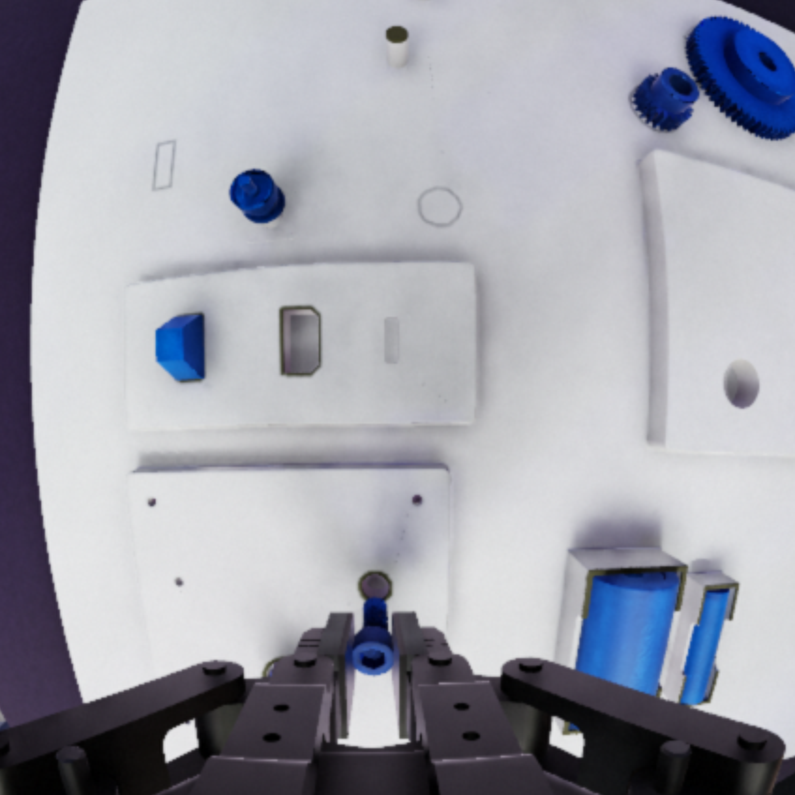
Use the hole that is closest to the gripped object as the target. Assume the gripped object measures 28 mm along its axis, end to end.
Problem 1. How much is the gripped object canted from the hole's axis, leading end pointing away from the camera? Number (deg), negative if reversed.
-8
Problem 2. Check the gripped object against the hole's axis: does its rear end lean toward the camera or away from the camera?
Away
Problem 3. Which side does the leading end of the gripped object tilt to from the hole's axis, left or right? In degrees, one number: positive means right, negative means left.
-2
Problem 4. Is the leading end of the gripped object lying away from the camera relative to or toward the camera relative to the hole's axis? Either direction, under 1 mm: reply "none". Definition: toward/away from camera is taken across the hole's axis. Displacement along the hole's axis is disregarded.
Away
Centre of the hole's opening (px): (375, 587)
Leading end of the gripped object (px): (375, 606)
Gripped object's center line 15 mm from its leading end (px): (374, 632)
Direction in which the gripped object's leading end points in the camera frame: [0.01, -0.34, 0.94]
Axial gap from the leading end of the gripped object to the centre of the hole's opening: 3.8 mm
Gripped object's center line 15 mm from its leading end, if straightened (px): (373, 626)
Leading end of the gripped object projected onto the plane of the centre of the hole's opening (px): (375, 601)
